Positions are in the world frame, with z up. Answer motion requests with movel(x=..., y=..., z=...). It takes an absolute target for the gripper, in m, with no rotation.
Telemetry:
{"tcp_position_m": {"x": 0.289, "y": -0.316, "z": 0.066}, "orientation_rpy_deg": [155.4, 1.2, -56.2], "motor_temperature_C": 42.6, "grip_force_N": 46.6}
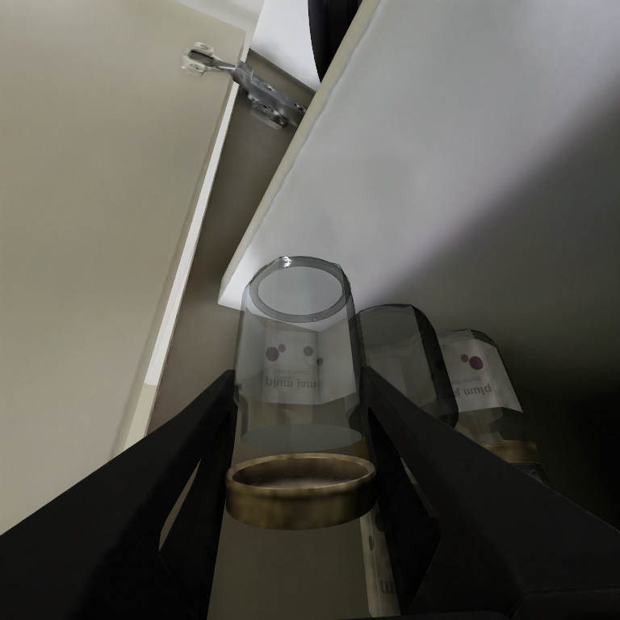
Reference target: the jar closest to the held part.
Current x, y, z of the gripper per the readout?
{"x": 0.289, "y": -0.316, "z": 0.066}

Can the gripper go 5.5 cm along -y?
movel(x=0.289, y=-0.371, z=0.066)
